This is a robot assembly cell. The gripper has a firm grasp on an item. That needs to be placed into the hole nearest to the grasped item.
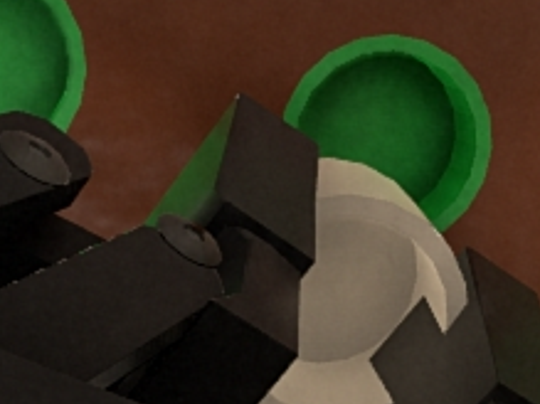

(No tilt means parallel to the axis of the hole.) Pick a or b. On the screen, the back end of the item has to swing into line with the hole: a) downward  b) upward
b

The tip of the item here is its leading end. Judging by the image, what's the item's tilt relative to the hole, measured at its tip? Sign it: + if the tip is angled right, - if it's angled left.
3°

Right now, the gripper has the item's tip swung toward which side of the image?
Right

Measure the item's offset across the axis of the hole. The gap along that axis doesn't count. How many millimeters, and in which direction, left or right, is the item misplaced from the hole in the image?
12.1 mm, left

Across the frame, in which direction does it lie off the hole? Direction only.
left

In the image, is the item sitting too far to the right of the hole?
No

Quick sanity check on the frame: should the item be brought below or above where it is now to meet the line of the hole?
Above

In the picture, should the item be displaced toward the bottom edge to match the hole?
No

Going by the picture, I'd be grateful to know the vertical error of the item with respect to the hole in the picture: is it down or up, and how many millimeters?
Down, 5.7 mm
